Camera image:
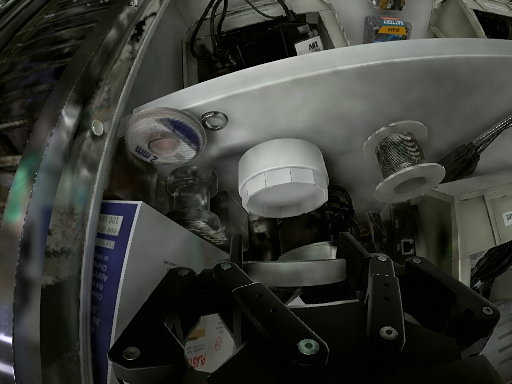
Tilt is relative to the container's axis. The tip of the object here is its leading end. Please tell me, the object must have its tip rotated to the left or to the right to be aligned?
To the left.
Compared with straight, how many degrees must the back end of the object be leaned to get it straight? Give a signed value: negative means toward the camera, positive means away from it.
-12°
